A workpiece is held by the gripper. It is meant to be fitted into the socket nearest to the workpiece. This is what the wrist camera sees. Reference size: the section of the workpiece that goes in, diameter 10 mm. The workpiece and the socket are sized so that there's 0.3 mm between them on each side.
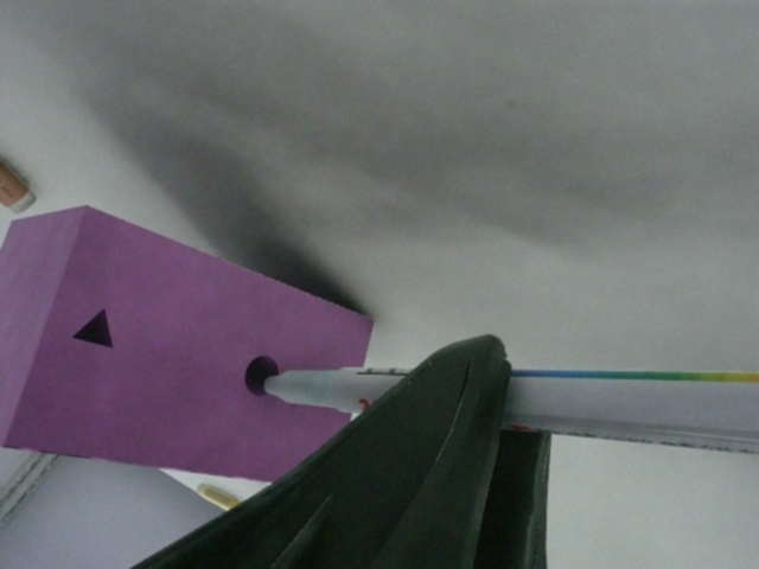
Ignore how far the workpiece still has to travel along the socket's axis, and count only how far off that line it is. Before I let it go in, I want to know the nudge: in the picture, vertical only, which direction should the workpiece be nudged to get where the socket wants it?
Up
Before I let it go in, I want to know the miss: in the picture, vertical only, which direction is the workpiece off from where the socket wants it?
Down
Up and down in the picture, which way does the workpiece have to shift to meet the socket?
Up
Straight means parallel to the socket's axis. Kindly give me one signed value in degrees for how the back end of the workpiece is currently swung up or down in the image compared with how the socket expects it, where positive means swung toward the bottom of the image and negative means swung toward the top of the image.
-5°
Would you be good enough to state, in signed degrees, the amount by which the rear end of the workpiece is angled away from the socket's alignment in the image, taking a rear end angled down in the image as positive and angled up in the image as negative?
-5°
